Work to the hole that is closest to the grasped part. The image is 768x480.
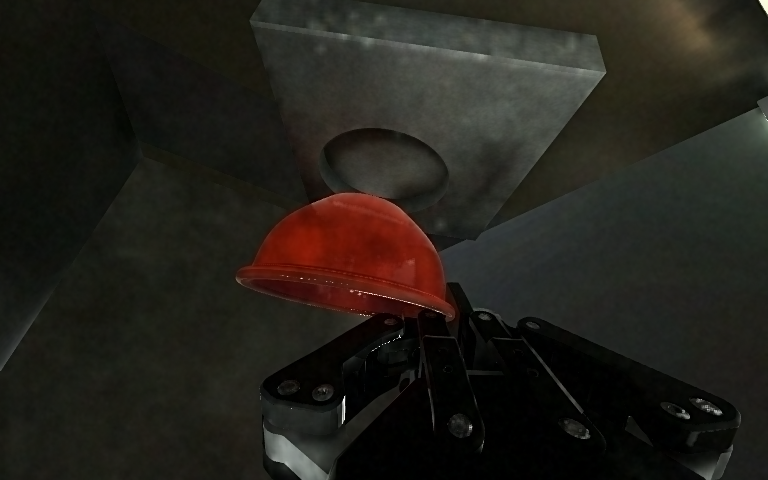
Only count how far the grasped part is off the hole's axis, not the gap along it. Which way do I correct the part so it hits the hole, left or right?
right
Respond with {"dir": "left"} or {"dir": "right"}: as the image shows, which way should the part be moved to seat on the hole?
{"dir": "right"}
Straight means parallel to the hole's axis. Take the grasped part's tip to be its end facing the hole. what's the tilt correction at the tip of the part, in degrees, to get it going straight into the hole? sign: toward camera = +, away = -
-7°
